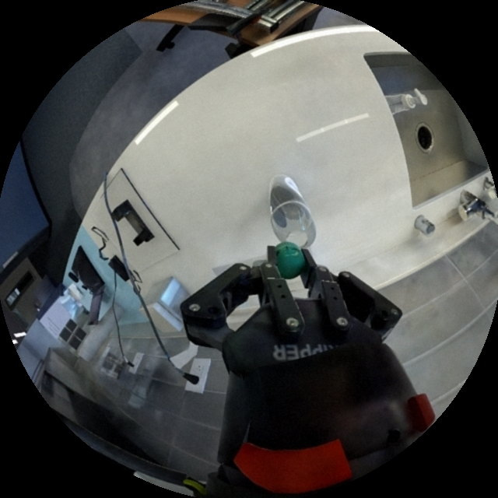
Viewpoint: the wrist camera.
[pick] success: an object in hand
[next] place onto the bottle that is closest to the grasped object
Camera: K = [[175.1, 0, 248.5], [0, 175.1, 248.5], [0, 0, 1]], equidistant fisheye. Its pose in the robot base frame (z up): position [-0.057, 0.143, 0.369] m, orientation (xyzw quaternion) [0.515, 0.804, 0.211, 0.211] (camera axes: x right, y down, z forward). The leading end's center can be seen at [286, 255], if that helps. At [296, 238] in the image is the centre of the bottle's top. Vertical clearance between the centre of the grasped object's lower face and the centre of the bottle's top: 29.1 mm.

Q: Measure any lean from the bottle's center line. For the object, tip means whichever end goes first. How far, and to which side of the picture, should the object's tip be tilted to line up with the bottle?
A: 7° to the right
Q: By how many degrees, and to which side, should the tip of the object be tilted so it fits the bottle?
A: 7° to the right
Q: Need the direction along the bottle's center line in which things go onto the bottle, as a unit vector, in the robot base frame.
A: [0.00, 0.00, -1.00]
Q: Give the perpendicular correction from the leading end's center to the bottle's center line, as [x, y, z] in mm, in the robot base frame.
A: [-8.0, 10.7, 0.0]
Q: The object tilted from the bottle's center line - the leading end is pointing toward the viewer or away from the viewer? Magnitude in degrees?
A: 11 degrees away
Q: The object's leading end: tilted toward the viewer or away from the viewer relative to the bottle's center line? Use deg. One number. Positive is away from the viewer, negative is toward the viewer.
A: 11
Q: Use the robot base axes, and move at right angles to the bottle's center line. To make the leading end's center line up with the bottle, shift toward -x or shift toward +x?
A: -x
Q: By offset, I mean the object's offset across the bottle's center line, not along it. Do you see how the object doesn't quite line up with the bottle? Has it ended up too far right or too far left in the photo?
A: It's ended up too far left.
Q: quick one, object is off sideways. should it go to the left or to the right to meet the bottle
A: to the right
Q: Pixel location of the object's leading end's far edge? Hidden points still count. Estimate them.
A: [288, 269]
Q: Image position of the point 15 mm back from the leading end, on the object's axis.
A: [288, 262]
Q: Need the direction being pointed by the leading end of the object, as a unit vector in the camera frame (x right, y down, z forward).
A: [0.06, -0.37, 0.93]
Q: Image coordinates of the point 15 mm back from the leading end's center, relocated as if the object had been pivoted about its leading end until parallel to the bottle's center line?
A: [287, 265]
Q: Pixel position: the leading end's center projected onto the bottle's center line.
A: [299, 254]
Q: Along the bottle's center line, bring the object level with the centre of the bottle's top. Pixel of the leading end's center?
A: [284, 240]
